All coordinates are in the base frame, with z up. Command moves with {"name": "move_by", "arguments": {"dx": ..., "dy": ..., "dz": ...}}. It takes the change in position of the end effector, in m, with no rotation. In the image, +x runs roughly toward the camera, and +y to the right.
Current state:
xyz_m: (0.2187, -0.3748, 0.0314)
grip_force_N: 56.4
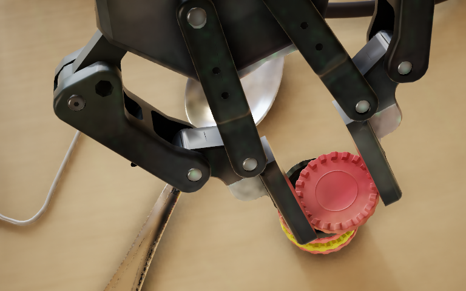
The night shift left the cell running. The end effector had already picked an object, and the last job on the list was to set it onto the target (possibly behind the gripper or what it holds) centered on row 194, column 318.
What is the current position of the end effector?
(0.2187, -0.3748, 0.0314)
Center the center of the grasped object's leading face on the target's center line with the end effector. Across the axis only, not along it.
{"name": "move_by", "arguments": {"dx": -0.0035, "dy": -0.0071, "dz": 0.0000}}
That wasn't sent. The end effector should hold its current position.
{"name": "move_by", "arguments": {"dx": 0.0000, "dy": 0.0000, "dz": 0.0000}}
